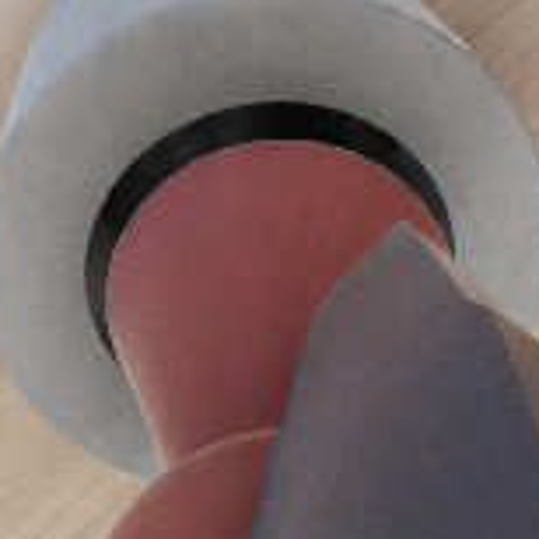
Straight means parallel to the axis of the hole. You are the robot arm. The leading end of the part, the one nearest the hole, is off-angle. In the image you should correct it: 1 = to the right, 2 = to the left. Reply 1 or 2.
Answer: 2

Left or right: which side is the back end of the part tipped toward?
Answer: Left

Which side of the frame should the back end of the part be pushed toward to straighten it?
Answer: Right

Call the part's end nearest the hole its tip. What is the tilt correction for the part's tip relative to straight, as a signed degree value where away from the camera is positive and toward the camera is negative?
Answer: -4°

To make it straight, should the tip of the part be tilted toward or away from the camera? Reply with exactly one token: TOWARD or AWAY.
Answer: TOWARD

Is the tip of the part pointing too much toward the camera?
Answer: No
